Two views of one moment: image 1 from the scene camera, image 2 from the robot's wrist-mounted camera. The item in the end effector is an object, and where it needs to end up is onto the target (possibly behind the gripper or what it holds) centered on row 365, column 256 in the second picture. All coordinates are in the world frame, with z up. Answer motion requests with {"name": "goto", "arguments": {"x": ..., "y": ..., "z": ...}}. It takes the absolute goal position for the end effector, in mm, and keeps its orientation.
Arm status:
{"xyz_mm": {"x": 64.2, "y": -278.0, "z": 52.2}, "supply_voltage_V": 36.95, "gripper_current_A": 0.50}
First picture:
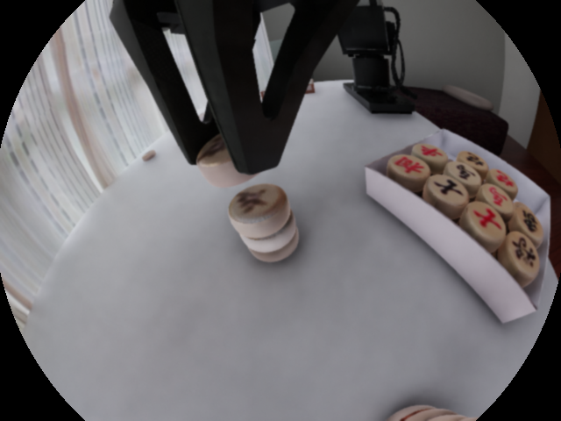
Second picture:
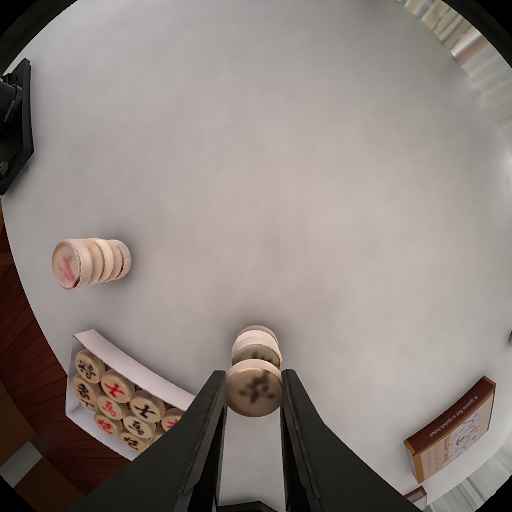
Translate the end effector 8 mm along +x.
{"name": "goto", "arguments": {"x": 72.2, "y": -278.0, "z": 52.2}}

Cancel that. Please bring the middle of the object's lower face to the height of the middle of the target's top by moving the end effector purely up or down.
{"name": "goto", "arguments": {"x": 64.2, "y": -278.0, "z": 33.3}}
